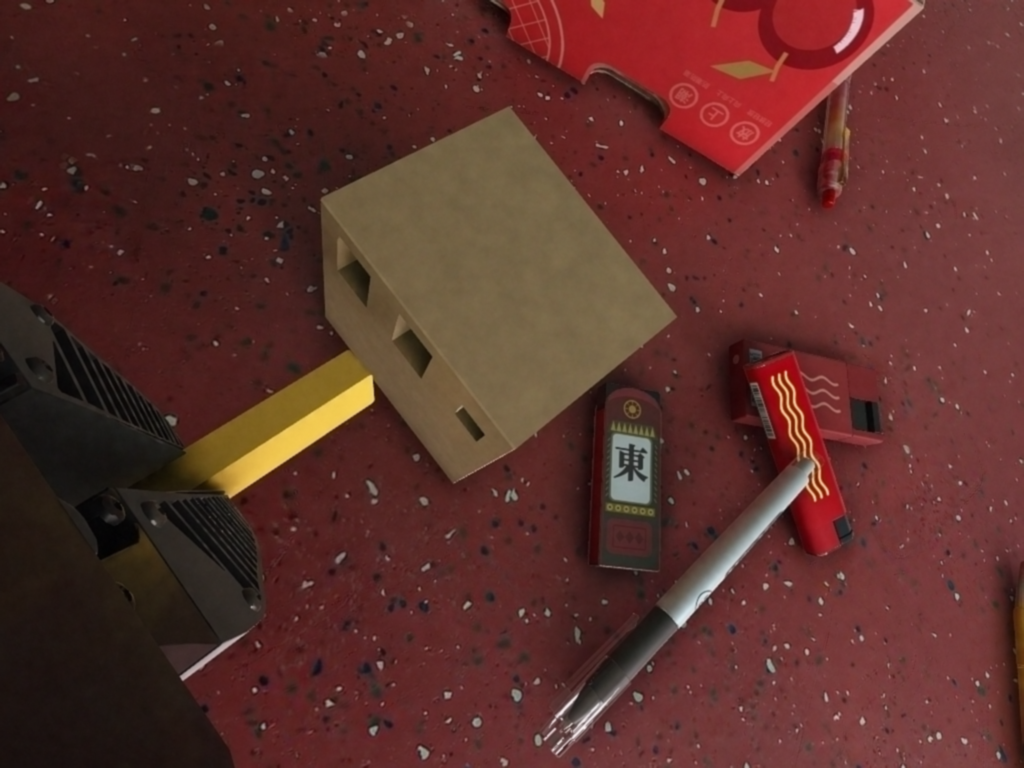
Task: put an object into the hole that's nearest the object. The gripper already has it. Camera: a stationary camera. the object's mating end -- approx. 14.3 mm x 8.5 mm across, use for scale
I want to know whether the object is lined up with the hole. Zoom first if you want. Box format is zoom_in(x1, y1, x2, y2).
zoom_in(80, 220, 460, 600)
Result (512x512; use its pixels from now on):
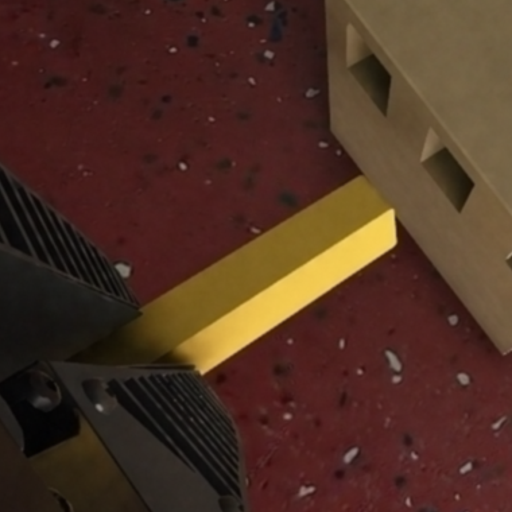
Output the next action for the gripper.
Tilt the object's back end 2.7 deg farther from the camera, pivoting on its leading end. Roll it 13.4 deg clockwise, as seen from its back end. Then guide it straight in.
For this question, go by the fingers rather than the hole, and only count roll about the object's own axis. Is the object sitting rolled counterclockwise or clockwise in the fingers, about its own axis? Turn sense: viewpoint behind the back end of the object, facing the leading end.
Counterclockwise
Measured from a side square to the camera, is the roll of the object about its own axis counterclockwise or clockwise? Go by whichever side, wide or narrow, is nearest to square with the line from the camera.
Counterclockwise
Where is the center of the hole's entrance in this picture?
(445, 172)
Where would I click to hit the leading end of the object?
(381, 210)
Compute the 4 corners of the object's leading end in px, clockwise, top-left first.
(363, 173), (393, 207), (397, 244), (369, 213)
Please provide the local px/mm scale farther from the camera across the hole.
1.6
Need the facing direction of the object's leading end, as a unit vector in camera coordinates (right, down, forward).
[0.72, -0.54, 0.44]
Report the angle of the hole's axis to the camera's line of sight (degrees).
73.1
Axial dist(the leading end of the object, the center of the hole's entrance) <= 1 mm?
No
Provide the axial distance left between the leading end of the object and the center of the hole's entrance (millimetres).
14.4
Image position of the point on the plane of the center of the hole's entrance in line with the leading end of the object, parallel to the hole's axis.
(445, 168)
